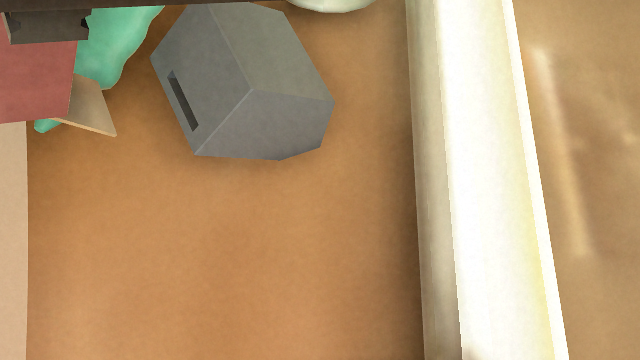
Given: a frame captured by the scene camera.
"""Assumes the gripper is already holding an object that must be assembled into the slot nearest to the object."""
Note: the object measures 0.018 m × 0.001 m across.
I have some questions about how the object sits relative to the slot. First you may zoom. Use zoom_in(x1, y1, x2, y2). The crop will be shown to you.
zoom_in(40, 0, 250, 210)
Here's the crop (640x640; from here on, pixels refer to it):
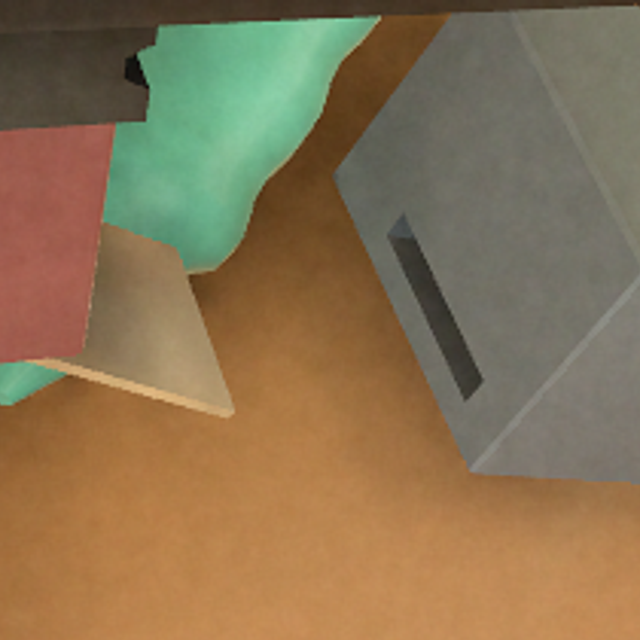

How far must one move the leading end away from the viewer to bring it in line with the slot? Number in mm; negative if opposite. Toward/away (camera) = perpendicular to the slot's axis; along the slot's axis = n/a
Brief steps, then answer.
Leading end at (201, 331), slot at (434, 306)
Gap along the axis ≈ 22.7 mm
Pushed straight in, it lands at (416, 355)
Its miss has a component of 12.2 px away from the viewer
Scale that way ≈ 6.87 px/mm
Offset = 12.2 / 6.87 = 1.8 mm
=> -1.8

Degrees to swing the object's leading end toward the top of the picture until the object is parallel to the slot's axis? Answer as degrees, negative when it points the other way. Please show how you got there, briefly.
Leading end at (201, 331)
10 mm back along its center line: (104, 300)
If it were straight, that would be at (94, 319)
The difference has a component of 20.5 px toward the top of the picture
At about 12.39 px/mm, that's 20.5 / 12.39 = 1.7 mm
Its rear end leans asin(1.7 / 10) = 10° that way, so its leading end points toward the bottom of the picture
=> 10

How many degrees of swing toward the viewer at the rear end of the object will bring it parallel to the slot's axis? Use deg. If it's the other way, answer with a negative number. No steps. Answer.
-6

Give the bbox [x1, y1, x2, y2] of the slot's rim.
[386, 212, 483, 402]

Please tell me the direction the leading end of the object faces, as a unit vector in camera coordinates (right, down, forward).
[0.54, 0.17, 0.82]
